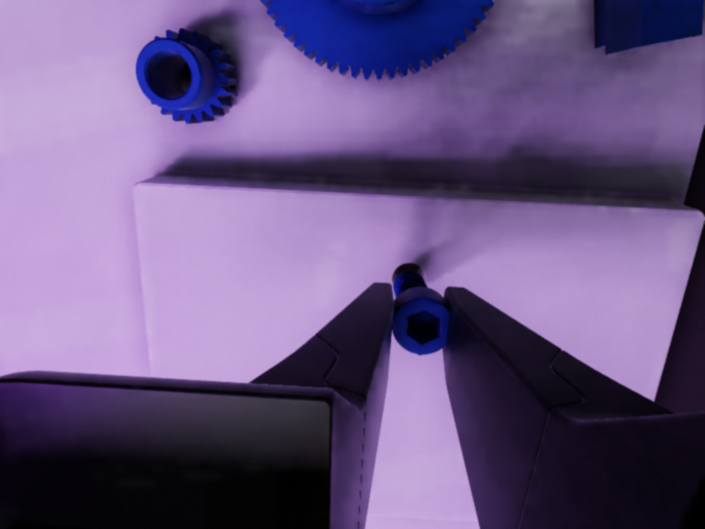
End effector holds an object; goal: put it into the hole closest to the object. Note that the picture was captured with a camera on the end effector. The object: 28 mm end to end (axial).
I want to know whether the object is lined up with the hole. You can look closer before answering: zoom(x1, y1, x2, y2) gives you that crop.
zoom(350, 240, 460, 350)
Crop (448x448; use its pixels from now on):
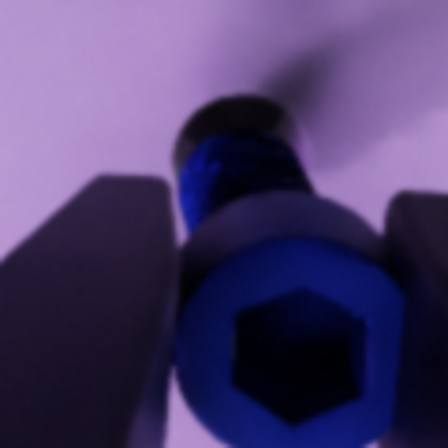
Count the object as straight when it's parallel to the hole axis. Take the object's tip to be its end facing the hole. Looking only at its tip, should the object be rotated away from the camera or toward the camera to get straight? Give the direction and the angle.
Toward the camera, 3.0°
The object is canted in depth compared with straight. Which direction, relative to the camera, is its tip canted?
Away from the camera
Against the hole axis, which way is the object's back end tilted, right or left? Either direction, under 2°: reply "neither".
neither
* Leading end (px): (241, 186)
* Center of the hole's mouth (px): (241, 159)
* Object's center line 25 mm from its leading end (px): (271, 331)
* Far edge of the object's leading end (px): (255, 246)
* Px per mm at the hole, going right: 14.9
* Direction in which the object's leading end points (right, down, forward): [0.05, -0.26, 0.96]
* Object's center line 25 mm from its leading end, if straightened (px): (279, 353)
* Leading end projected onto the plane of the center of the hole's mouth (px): (235, 159)
